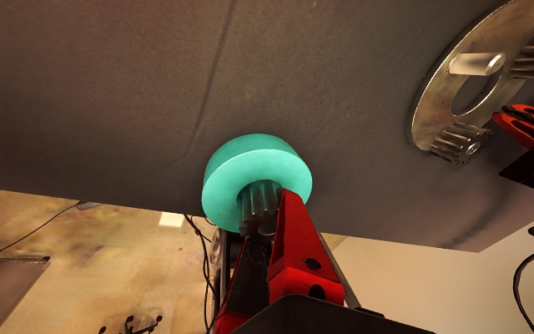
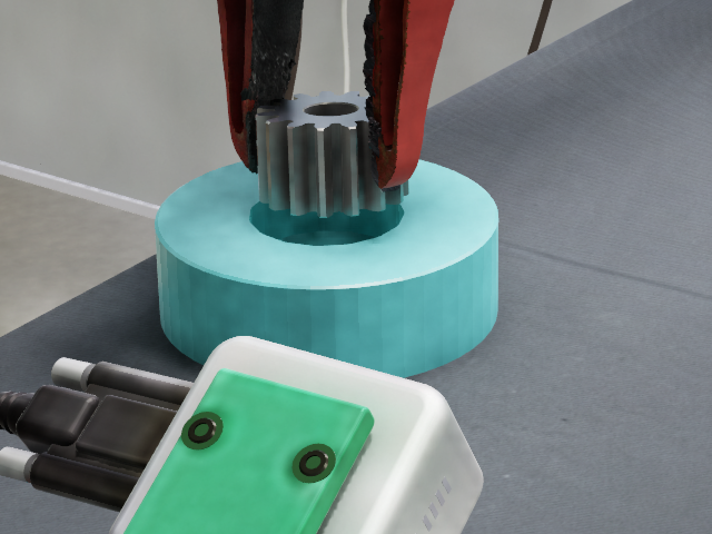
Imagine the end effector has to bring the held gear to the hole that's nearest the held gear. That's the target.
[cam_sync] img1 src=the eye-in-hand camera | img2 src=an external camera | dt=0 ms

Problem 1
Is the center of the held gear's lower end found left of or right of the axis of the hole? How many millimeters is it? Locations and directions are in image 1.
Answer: 2.3 mm right

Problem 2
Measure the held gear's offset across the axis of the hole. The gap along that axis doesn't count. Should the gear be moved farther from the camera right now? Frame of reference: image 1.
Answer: Yes

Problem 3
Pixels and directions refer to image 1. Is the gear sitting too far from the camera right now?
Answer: No

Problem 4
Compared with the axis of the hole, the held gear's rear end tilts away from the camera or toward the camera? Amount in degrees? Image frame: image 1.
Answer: 0°

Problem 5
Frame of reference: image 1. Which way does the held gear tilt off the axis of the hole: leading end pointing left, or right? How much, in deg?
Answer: 7° right

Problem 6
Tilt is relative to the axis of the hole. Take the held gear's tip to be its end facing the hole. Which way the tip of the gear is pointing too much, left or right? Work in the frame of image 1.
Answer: It points too much to the right.
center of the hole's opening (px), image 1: x=261, y=199
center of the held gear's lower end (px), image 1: x=264, y=201
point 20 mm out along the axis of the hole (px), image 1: x=266, y=217
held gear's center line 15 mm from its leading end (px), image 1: x=267, y=216
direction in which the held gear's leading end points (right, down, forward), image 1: [-0.13, -0.58, 0.81]
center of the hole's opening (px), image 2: x=326, y=213
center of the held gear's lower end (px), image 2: x=333, y=195
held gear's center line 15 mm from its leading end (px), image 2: x=332, y=144
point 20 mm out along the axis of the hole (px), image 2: x=324, y=148
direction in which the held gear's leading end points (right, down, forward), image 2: [0.03, 0.95, 0.31]
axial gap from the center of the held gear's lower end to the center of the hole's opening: 6.4 mm
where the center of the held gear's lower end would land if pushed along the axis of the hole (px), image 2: x=334, y=216
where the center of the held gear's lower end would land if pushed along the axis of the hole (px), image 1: x=263, y=196
